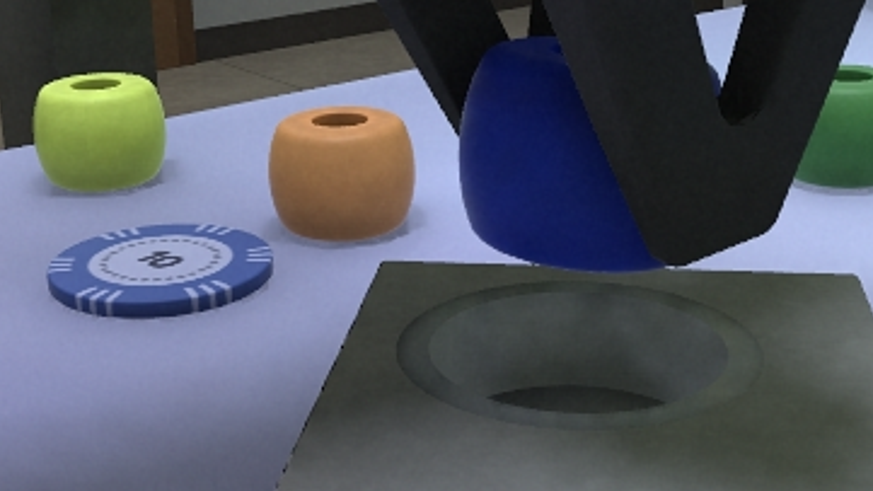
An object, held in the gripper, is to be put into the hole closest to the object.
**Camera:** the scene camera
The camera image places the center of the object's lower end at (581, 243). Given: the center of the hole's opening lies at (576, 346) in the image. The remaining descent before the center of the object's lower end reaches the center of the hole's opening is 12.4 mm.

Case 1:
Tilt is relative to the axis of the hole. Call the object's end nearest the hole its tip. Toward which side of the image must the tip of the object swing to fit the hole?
Right
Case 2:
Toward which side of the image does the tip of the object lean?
Left
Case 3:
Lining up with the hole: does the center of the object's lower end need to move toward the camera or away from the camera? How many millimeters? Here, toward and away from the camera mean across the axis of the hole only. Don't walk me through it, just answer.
Away, 0.1 mm
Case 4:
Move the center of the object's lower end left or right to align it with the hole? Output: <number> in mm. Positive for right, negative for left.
-0.3
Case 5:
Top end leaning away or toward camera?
away
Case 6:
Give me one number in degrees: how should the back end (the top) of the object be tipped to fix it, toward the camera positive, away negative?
+3°
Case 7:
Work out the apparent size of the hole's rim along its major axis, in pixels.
300 px
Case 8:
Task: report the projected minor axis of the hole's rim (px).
121 px
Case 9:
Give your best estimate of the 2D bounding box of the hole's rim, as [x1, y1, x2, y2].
[428, 292, 729, 413]
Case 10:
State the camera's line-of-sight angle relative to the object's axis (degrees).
74°
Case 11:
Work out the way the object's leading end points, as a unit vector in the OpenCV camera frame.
[-0.06, 0.96, 0.28]
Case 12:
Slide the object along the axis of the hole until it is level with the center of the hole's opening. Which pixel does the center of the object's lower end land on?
(579, 347)
